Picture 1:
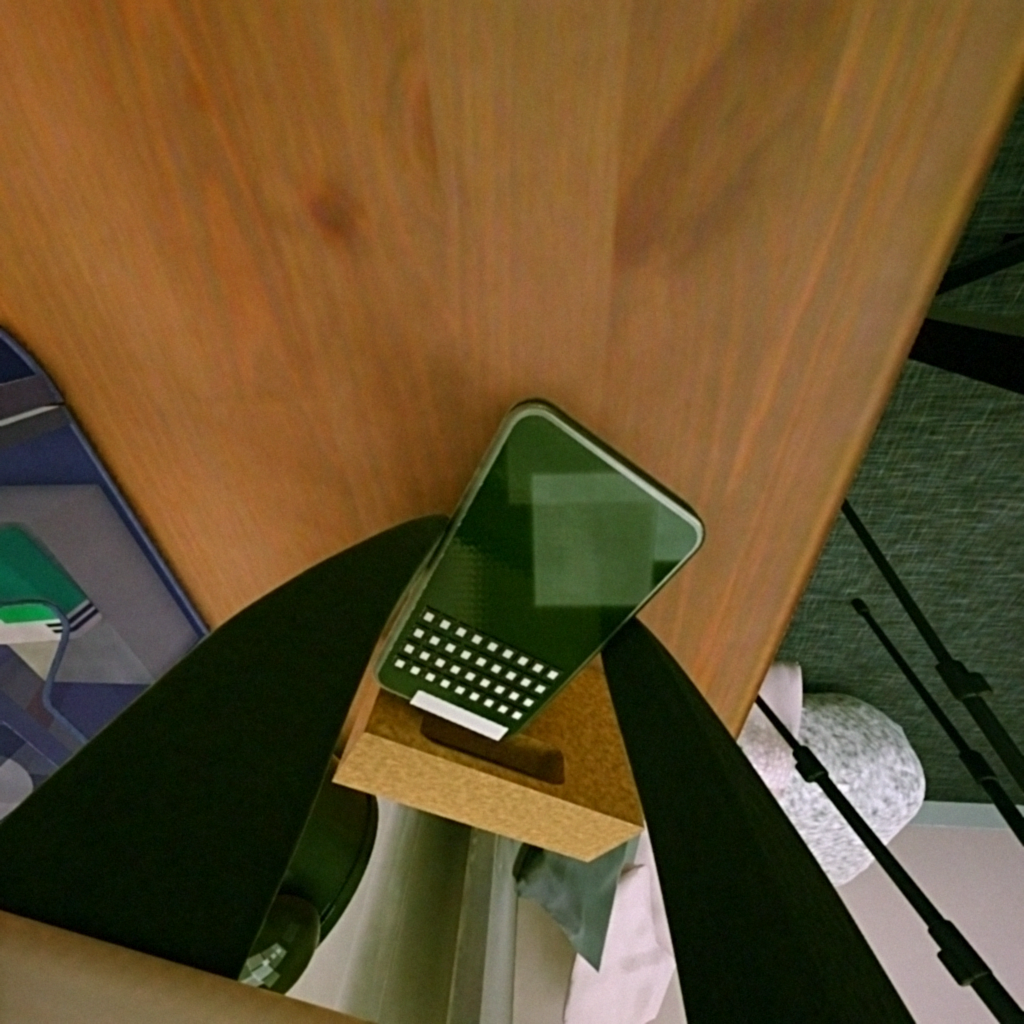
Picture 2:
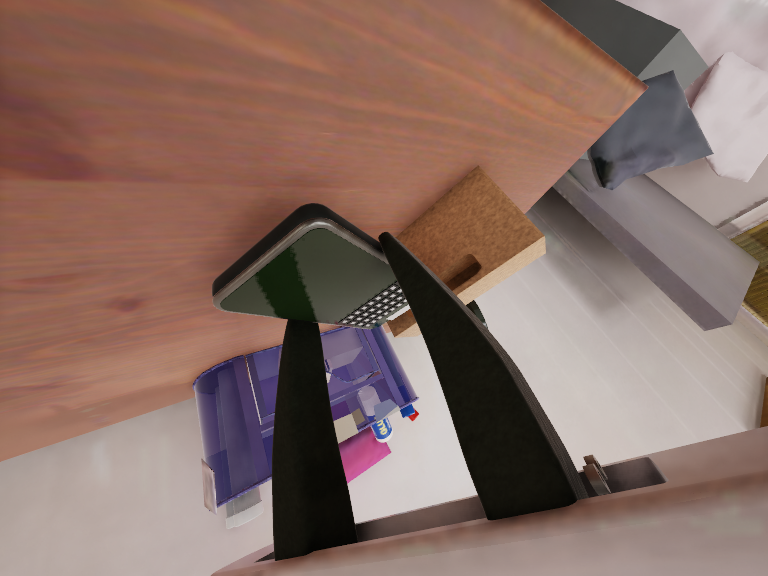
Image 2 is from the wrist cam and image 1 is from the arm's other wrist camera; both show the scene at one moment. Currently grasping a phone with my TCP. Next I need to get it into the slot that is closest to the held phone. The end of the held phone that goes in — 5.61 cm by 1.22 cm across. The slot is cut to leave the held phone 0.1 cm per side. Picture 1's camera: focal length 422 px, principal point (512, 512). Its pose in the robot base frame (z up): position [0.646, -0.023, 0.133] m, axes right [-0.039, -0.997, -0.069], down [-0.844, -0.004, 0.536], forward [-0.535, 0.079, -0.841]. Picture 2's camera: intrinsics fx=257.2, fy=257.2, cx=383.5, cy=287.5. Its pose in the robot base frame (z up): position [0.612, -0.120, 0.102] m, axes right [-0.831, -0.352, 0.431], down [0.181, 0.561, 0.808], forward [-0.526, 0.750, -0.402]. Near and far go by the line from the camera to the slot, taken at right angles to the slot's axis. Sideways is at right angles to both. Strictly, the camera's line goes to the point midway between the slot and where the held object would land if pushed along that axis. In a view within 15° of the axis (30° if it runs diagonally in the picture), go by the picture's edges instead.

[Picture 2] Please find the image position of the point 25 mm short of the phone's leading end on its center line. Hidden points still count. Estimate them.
(380, 298)
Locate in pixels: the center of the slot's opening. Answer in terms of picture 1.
(496, 744)
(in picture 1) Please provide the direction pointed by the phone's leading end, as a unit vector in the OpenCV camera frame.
[-0.47, 0.78, 0.41]
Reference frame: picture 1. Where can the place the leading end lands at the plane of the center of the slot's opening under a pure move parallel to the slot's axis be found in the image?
(434, 716)
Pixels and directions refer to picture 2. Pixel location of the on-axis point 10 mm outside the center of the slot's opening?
(433, 285)
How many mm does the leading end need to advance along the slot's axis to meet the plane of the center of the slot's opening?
9 mm
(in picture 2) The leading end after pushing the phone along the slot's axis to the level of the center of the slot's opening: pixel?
(408, 305)
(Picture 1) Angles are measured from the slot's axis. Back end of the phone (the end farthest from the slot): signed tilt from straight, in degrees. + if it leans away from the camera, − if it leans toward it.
5°
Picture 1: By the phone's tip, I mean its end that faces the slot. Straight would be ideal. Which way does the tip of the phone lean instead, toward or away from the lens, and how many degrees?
Toward the lens, 5°
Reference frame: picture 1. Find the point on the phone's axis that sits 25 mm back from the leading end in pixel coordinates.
(476, 657)
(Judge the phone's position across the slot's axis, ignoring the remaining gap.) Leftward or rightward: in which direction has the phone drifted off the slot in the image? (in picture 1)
Leftward
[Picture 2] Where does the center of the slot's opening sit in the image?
(439, 287)
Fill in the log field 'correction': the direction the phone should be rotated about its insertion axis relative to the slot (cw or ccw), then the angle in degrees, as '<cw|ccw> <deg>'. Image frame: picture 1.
ccw 3
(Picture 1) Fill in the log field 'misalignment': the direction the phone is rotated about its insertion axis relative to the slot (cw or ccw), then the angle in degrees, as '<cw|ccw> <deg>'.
cw 3
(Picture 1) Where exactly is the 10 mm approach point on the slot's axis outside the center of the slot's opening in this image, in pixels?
(509, 731)
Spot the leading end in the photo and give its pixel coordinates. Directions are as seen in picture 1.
(444, 703)
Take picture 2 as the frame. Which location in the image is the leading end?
(402, 304)
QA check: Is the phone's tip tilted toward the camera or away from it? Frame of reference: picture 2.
The tip is tilted 5° toward the camera.
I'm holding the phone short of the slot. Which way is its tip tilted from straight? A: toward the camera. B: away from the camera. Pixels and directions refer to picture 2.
A
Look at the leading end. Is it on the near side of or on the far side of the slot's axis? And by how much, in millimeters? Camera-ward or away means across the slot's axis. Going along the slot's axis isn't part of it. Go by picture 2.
18 mm to the far side
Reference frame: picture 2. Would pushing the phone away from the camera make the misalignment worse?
Yes
